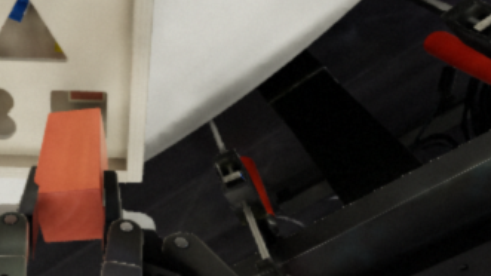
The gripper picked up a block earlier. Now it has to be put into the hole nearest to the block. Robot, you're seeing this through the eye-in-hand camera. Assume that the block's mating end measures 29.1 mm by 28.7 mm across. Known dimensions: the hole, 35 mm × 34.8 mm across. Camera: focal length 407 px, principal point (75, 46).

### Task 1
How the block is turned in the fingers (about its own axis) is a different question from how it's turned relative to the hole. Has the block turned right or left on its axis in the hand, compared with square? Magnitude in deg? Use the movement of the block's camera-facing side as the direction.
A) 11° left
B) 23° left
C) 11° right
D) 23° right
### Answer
A
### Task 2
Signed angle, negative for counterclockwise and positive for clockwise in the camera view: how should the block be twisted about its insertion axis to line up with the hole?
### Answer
9°
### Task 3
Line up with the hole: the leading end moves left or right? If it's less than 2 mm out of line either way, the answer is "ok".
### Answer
ok
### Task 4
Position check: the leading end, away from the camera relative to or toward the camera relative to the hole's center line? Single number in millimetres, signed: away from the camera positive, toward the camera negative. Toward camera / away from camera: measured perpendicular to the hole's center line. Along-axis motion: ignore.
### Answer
-7.6
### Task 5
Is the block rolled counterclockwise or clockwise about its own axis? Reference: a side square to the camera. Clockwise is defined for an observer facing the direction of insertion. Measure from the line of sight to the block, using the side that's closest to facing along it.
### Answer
counterclockwise
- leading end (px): (78, 131)
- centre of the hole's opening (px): (78, 115)
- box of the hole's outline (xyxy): [50, 90, 107, 139]
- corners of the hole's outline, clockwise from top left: (50, 90), (107, 91), (106, 139), (52, 137)
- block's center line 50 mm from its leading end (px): (73, 199)
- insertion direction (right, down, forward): [0.08, -0.41, 0.91]
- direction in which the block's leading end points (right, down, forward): [0.05, -0.41, 0.91]
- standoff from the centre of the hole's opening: 26.7 mm
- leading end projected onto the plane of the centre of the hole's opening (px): (81, 105)
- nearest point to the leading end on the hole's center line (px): (75, 142)
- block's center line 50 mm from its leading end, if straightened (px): (70, 199)
